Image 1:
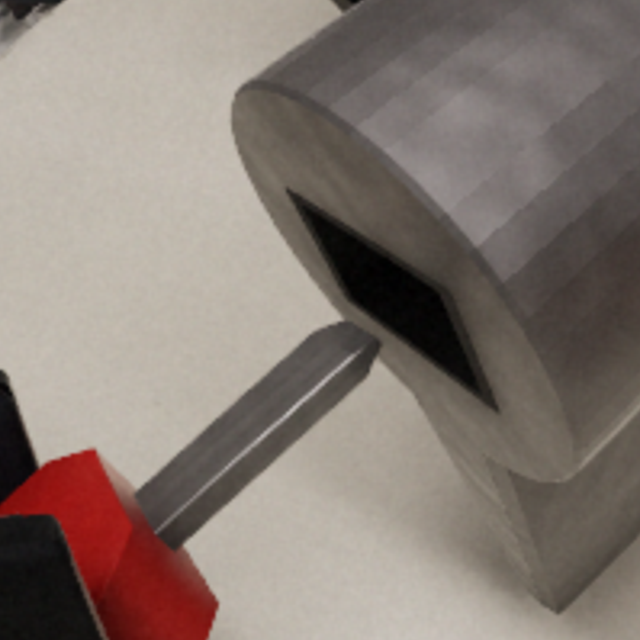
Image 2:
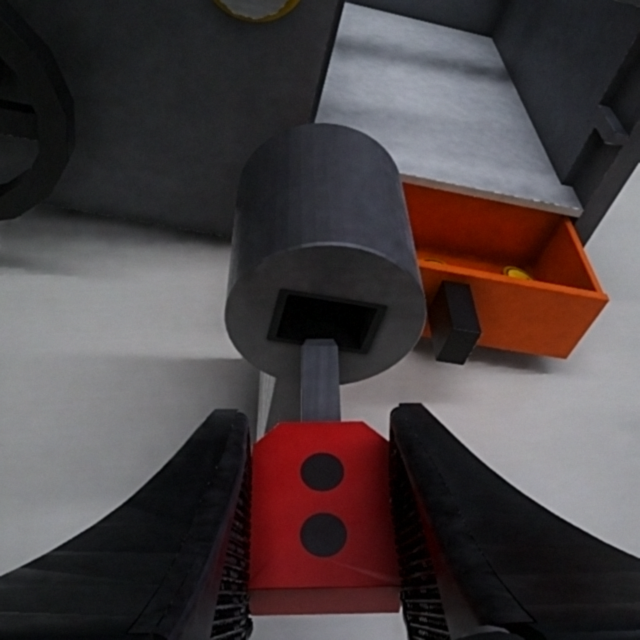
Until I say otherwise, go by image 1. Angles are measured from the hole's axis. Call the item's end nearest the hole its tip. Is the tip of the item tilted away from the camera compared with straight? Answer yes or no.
no
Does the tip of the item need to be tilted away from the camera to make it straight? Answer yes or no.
yes
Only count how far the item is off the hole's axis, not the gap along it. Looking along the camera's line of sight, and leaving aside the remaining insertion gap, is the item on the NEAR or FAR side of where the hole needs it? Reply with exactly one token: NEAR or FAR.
FAR
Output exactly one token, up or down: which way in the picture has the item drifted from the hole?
down
